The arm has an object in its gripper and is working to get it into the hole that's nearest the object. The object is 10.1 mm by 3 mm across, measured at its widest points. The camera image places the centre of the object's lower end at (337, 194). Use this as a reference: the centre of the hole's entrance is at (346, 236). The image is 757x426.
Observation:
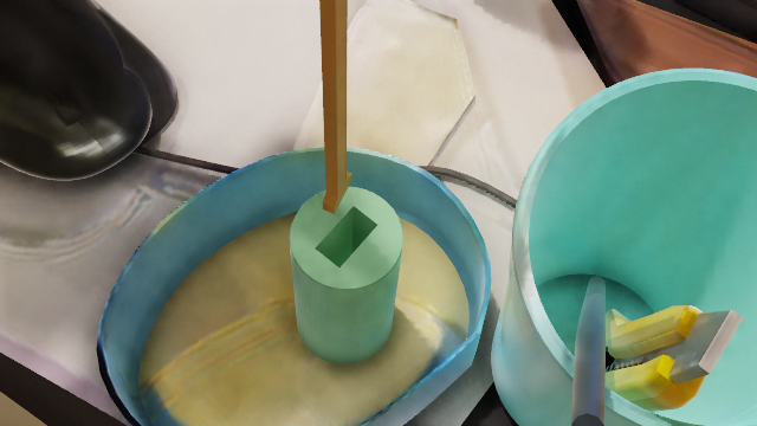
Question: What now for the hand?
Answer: Roll the object 15° clockwise, as seen from its top. Shift the object 2.4 mm right and 5.5 mm toward the camera. Then push it straight in.
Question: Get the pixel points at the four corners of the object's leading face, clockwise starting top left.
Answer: (340, 175), (351, 180), (334, 214), (322, 209)
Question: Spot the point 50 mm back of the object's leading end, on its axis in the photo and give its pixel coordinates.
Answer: (336, 76)
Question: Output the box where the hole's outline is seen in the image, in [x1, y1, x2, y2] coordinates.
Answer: [314, 205, 378, 268]
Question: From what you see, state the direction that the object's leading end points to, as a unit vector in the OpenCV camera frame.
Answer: [-0.03, 0.44, 0.90]
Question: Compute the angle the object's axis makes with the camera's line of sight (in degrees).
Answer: 27°
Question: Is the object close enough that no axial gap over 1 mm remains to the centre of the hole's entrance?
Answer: no
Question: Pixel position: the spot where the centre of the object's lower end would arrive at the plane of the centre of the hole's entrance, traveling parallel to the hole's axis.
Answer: (337, 215)
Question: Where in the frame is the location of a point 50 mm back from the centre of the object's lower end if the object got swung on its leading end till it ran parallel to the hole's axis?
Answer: (337, 78)
